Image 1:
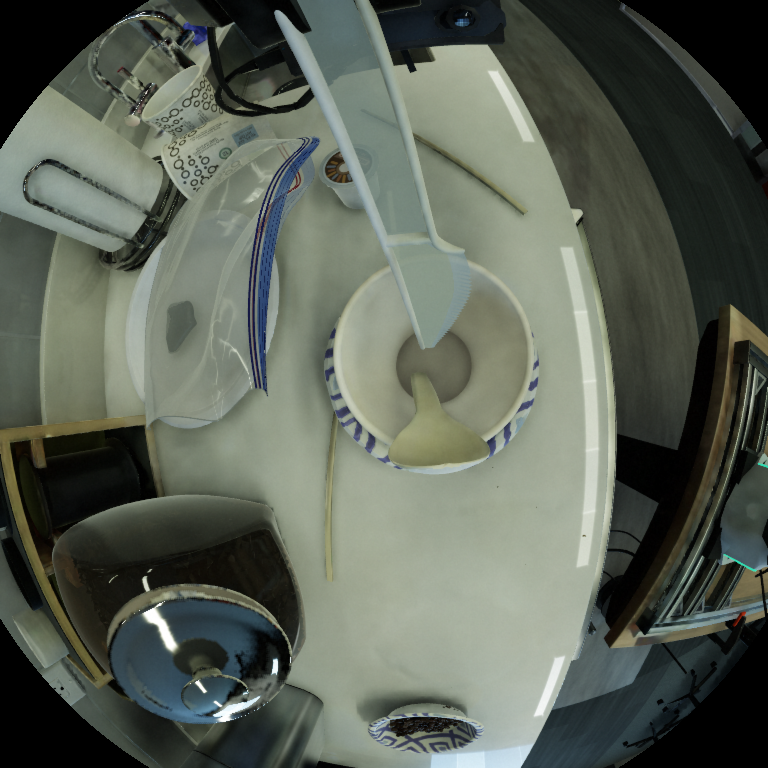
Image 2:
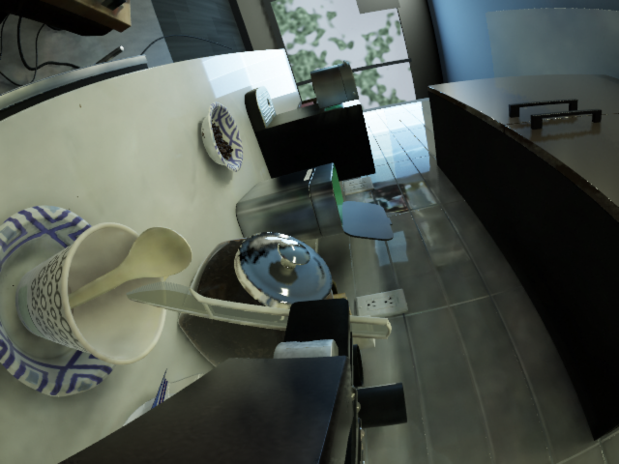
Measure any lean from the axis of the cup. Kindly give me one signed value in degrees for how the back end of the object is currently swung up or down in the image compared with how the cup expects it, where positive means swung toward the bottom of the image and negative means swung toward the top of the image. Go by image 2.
+11.9°

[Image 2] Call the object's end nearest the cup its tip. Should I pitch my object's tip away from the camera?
No.

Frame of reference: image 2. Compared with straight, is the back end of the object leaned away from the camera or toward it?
Toward the camera

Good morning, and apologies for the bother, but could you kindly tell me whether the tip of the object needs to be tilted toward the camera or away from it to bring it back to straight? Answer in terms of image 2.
Toward

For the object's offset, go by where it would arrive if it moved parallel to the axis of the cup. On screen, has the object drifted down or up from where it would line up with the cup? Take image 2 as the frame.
Down

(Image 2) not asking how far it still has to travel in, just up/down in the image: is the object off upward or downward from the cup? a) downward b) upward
a

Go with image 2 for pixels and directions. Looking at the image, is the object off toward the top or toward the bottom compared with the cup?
It's off toward the bottom of the image.
